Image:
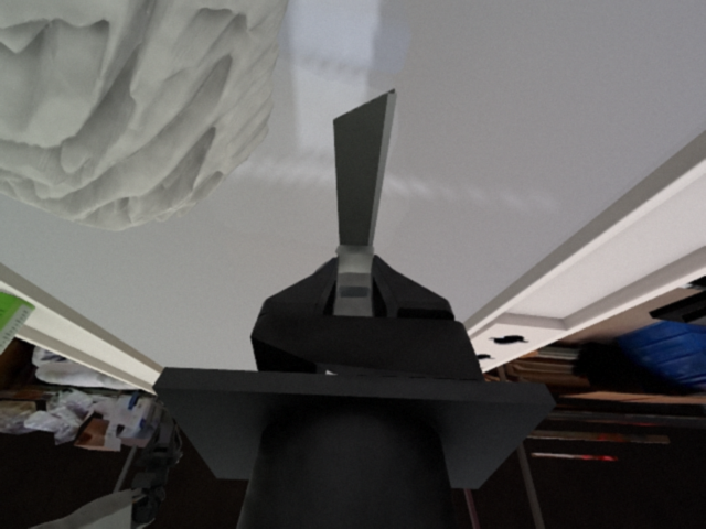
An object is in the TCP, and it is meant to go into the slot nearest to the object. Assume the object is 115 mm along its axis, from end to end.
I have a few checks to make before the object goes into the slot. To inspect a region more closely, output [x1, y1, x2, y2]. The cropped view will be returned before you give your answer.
[280, 140, 470, 330]
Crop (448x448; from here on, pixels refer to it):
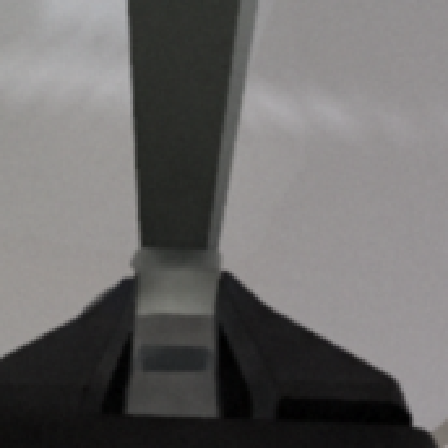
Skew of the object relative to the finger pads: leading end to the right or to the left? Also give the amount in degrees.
0°
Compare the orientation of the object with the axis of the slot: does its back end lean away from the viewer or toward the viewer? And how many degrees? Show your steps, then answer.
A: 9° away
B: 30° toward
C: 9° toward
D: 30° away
If it were straight, the object would be seen about 34° from end-on
It's seen about 25° from end-on
Its back end leans 34 - 25 = 9° toward the viewer, so its leading end points away from the viewer
=> C
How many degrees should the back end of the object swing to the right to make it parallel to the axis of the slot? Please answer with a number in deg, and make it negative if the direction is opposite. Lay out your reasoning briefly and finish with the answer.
Leading end at (176, 308)
50 mm back along its center line: (182, 205)
If it were straight, that would be at (184, 177)
The difference has a component of 0.1 px to the left
At about 4.77 px/mm, that's 0.1 / 4.77 = 0.0 mm
Its back end leans asin(0.0 / 50) = 0° that way
=> 0
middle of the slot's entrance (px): (174, 359)
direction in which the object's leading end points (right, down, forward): [-0.02, 0.45, 0.89]
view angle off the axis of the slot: 29°
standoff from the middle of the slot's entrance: 29.6 mm
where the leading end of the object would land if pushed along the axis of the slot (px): (172, 360)
